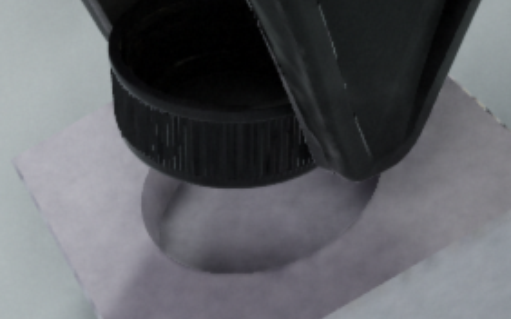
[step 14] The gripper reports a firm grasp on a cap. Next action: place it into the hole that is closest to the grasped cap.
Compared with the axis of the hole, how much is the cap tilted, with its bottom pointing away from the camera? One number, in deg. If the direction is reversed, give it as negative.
-4
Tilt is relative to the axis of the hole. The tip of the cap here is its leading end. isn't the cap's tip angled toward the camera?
yes
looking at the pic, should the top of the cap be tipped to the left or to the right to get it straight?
left
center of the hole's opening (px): (257, 176)
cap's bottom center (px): (233, 122)
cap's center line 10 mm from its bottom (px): (233, 55)
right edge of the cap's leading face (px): (346, 105)
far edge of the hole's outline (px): (226, 101)
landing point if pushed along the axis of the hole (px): (256, 177)
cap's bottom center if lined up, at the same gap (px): (234, 121)
